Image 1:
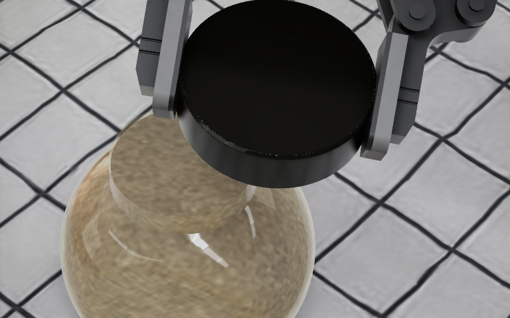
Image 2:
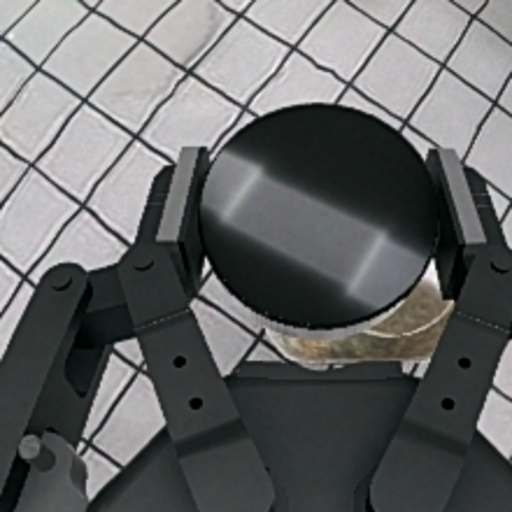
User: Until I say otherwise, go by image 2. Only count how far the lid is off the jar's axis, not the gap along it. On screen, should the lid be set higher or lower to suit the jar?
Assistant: lower
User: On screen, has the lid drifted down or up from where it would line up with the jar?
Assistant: Up
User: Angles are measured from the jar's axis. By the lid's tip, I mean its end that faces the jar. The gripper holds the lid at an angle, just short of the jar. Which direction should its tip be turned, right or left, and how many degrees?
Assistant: Left, 6 degrees
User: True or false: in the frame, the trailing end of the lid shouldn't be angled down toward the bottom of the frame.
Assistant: False
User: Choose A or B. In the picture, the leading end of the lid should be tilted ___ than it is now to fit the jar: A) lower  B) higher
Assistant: B
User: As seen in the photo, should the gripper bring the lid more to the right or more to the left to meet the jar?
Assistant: It should bring it more to the right.
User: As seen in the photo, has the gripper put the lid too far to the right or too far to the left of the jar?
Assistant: It has put it too far to the left.
